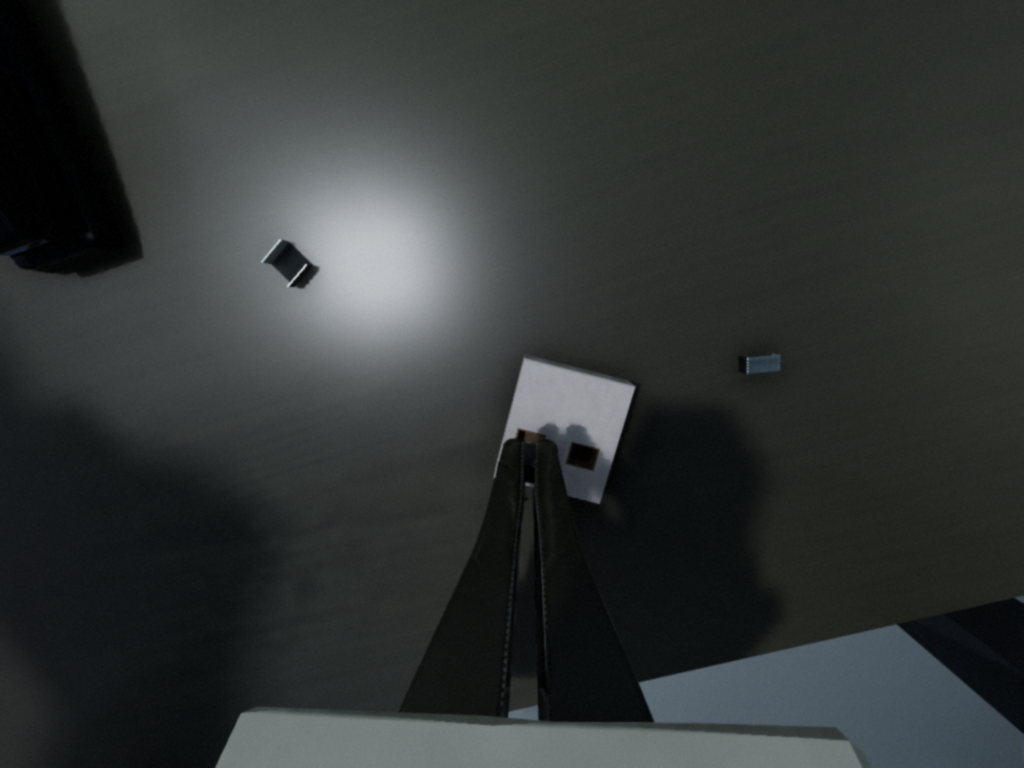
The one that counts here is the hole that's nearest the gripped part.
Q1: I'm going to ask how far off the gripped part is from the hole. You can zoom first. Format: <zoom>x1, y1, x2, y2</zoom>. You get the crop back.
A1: <zoom>470, 400, 580, 510</zoom>
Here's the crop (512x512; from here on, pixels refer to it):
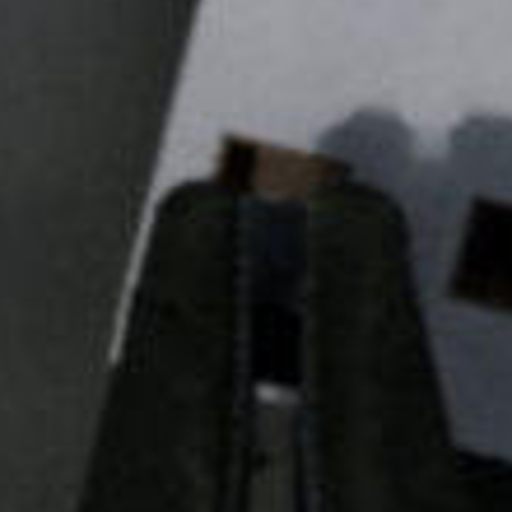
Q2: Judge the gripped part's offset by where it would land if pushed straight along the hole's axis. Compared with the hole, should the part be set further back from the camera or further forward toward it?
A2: Further back
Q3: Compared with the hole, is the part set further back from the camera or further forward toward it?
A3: Further forward
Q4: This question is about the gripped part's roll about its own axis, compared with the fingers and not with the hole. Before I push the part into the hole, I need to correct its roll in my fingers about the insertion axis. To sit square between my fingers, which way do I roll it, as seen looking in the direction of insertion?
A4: Counterclockwise
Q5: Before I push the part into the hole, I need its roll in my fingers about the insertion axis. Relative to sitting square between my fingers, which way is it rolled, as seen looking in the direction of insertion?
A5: Clockwise
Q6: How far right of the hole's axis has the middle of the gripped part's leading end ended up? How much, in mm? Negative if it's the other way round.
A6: 0.1
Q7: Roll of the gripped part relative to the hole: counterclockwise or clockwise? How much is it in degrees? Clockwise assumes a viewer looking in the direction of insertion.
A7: Counterclockwise, 1°
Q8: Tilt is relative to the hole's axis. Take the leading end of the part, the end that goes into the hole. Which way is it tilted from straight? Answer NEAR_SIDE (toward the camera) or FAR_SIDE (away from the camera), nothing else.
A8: NEAR_SIDE
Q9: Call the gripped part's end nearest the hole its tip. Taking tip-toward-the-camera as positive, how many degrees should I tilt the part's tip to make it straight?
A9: -15 degrees
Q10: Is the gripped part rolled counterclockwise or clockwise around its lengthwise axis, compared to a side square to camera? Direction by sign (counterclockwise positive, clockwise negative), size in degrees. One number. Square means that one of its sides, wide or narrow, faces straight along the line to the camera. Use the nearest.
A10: -12
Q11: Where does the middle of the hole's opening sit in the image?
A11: [274, 199]
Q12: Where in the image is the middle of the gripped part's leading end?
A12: [276, 233]
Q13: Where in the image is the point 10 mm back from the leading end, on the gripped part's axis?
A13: [275, 324]
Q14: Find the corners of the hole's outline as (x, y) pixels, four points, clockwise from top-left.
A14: [229, 139], [344, 168], [319, 258], [205, 230]
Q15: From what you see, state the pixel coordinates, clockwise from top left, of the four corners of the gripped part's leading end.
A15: [230, 187], [341, 210], [322, 279], [212, 256]
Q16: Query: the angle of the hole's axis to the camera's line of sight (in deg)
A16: 17°
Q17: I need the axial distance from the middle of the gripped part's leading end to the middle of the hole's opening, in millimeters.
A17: 17.9 mm
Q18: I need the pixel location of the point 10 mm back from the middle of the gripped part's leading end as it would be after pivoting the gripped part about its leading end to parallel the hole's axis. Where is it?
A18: [277, 286]
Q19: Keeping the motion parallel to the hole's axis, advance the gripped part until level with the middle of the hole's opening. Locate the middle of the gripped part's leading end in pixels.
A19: [276, 156]
